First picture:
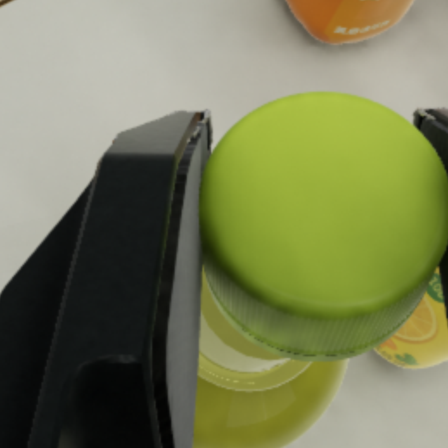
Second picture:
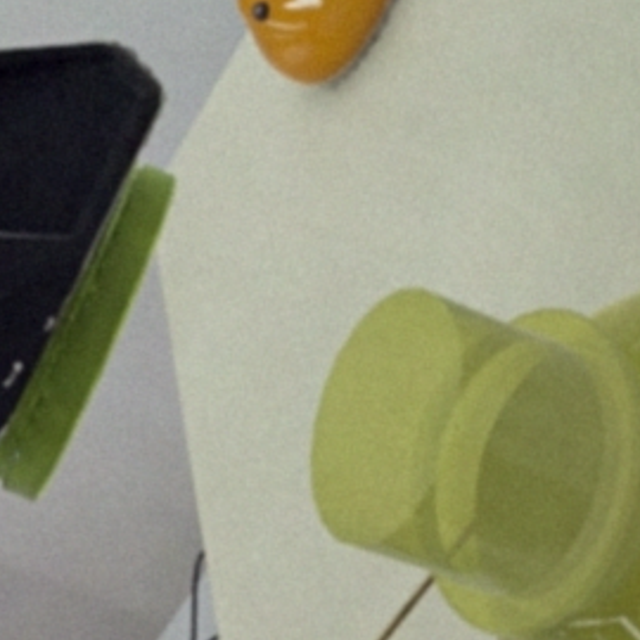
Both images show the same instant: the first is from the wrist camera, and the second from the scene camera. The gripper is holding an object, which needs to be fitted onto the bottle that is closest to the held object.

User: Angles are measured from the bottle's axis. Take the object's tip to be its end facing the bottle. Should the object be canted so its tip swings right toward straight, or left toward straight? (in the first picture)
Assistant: Left

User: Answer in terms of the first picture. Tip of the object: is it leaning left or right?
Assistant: Right.

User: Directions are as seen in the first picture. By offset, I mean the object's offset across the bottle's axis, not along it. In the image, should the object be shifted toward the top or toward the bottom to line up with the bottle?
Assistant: Toward the top

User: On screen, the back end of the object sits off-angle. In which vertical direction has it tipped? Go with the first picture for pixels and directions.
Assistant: Up
